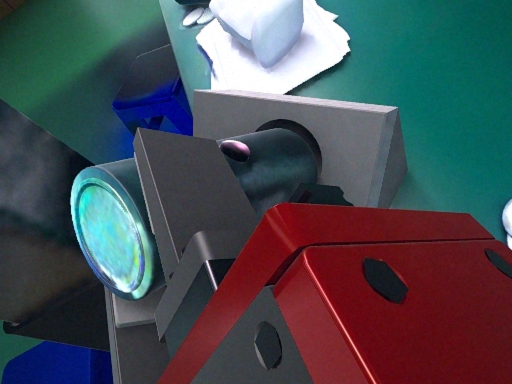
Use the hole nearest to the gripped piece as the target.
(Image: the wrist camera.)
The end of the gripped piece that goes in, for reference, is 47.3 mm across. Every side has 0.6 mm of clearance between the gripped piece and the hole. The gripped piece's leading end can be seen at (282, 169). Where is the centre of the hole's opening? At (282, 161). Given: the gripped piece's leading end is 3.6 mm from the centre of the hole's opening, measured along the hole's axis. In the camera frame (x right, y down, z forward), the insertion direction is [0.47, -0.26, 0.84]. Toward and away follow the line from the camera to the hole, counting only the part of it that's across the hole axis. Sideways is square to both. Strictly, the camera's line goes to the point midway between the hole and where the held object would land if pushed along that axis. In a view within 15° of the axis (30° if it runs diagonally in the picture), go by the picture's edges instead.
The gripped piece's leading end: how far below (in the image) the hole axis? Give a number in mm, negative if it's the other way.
4.2
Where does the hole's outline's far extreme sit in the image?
(250, 176)
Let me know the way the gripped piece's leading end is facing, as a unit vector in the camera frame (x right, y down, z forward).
[0.59, -0.26, 0.76]
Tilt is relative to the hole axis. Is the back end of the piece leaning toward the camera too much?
No
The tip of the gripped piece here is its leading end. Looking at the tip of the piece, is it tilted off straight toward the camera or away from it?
Toward
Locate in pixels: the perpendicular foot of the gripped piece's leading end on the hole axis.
(279, 162)
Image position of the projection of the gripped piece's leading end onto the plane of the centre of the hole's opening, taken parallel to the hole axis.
(284, 167)
